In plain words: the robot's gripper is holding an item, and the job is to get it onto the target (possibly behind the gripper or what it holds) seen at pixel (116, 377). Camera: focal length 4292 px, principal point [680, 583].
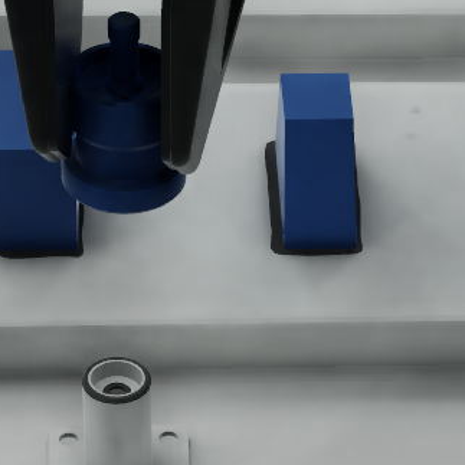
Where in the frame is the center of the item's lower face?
[124, 180]
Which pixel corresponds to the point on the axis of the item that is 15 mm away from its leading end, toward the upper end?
[123, 71]
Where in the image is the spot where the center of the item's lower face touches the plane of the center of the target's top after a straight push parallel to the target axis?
[129, 399]
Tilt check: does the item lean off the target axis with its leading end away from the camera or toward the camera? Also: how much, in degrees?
3 degrees toward
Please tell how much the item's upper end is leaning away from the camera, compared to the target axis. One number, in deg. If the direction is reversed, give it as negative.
3
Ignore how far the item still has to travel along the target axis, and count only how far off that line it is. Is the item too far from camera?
No
